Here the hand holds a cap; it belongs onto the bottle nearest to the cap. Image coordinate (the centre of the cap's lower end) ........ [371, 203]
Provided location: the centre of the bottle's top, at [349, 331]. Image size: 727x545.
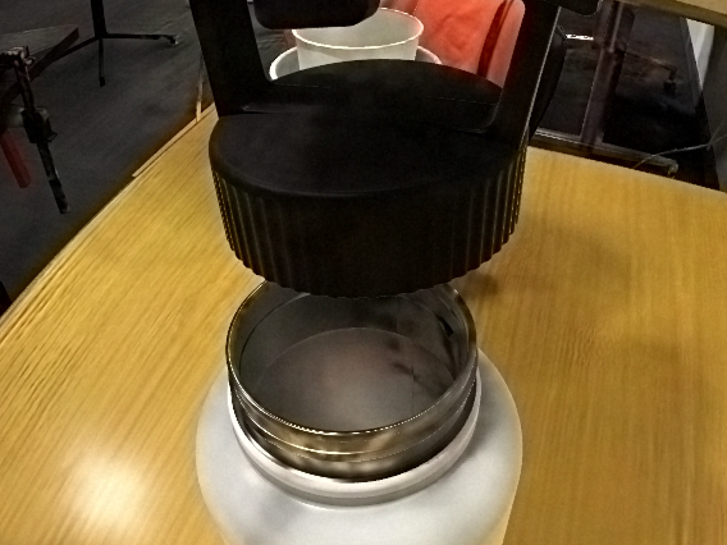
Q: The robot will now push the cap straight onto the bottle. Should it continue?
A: No. Swing the cap's upper end 3° to the right, pivoting on its lower end. Move the cap 6.0 mm to the left and 20.1 mm nearer to the camera. Then guide it straight on.

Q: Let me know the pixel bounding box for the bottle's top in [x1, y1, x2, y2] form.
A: [225, 251, 477, 438]

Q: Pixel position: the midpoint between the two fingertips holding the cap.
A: [344, 5]

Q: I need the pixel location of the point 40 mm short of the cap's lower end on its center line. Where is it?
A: [365, 37]

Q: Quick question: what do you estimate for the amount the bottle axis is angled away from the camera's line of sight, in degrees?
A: 45°

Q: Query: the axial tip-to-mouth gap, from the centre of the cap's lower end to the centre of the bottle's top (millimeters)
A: 20.7 mm

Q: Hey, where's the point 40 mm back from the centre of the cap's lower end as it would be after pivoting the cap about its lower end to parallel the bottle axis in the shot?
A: [374, 38]
